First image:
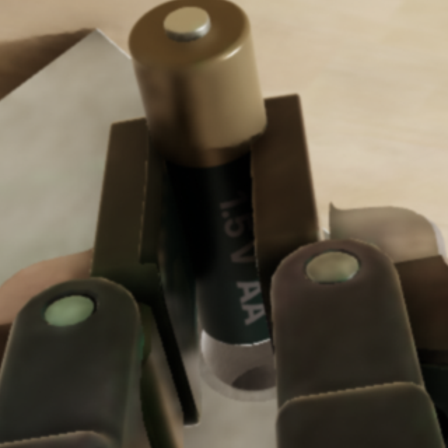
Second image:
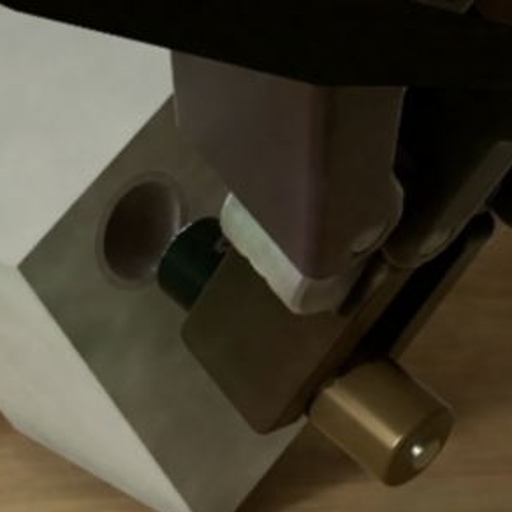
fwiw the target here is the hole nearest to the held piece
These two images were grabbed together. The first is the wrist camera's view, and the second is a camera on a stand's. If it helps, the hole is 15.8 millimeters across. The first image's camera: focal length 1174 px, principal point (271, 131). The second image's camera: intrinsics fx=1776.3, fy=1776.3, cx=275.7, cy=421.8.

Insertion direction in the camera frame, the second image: [-0.72, -0.36, 0.59]
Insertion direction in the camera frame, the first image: [0.07, 0.54, 0.84]
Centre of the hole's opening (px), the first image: (254, 339)
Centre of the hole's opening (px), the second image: (142, 231)
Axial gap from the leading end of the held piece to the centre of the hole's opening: 10 mm
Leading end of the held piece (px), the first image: (247, 310)
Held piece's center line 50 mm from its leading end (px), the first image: (186, 21)

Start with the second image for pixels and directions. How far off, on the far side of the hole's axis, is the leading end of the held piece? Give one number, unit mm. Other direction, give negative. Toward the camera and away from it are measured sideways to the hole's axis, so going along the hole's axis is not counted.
0
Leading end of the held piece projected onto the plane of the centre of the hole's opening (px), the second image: (143, 232)
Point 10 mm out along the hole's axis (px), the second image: (187, 251)

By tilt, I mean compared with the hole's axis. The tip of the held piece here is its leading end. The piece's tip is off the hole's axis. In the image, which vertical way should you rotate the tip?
Down

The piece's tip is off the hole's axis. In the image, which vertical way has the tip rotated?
Up

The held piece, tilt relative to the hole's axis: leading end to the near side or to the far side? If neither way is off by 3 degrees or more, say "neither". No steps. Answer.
Near side

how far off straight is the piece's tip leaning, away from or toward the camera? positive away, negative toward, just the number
-9.3°
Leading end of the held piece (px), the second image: (187, 252)
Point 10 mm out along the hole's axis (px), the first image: (248, 311)
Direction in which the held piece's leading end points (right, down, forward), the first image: [0.12, 0.75, 0.65]
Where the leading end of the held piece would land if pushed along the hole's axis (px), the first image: (253, 338)
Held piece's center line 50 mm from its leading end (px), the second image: (425, 453)

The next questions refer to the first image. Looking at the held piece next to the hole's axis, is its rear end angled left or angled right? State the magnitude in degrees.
0.0 degrees
